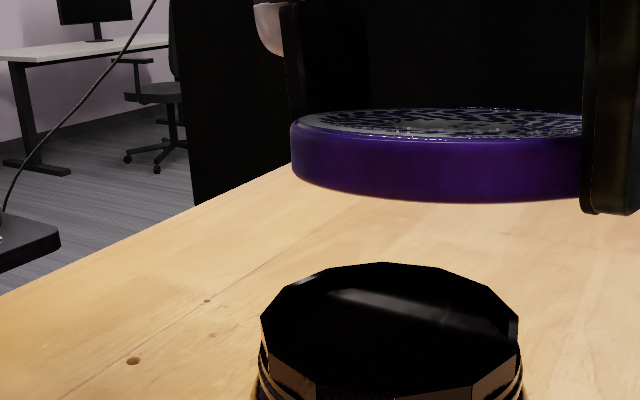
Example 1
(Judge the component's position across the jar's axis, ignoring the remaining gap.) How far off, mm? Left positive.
-12.9 mm
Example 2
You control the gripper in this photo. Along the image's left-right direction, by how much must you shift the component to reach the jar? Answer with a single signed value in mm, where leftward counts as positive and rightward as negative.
+12.9 mm
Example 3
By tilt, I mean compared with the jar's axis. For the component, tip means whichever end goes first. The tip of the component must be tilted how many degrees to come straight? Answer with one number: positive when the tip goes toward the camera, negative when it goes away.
-6°
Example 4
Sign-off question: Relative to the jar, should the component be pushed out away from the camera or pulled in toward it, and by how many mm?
Out away from the camera, 2.7 mm
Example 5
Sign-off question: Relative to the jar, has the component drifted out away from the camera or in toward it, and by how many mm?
In toward the camera, 2.7 mm
